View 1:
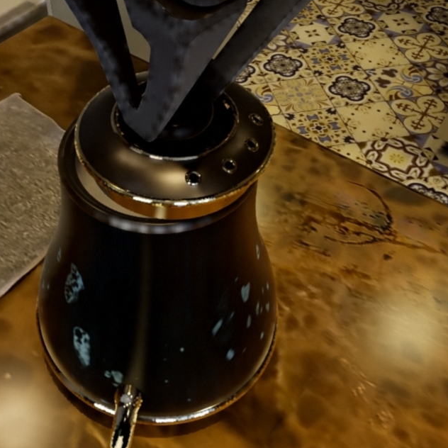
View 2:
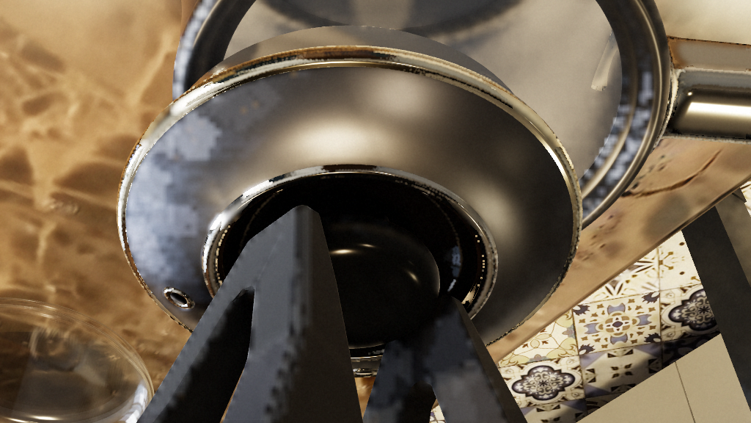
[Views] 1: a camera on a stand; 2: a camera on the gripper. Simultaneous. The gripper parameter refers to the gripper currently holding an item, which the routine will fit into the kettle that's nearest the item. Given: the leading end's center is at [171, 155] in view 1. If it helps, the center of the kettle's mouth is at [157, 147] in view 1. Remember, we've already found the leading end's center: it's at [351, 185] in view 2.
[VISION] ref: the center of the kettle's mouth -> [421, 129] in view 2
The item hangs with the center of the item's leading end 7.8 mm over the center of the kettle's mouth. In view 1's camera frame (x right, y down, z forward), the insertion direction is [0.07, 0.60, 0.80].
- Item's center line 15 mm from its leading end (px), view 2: [350, 245]
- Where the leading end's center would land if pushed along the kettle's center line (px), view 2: [351, 158]
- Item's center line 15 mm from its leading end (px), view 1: [173, 128]

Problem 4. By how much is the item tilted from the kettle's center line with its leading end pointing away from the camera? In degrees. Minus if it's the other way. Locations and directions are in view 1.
0

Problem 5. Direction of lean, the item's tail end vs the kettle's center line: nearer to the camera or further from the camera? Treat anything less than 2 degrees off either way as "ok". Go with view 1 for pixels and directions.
ok

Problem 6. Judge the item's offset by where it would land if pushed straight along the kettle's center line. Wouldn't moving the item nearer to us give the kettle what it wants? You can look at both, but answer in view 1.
No

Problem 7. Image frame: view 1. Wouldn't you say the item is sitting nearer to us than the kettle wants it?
Yes
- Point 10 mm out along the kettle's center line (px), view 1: [157, 130]

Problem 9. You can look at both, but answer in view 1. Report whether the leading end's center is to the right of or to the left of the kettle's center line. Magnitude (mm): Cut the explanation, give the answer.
6.4 mm right

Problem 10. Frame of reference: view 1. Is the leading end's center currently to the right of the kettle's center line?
Yes
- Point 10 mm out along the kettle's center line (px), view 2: [424, 165]
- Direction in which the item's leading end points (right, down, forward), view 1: [0.07, 0.60, 0.80]
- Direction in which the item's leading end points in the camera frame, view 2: [-0.01, -0.70, 0.71]
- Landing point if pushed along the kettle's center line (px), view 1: [171, 169]
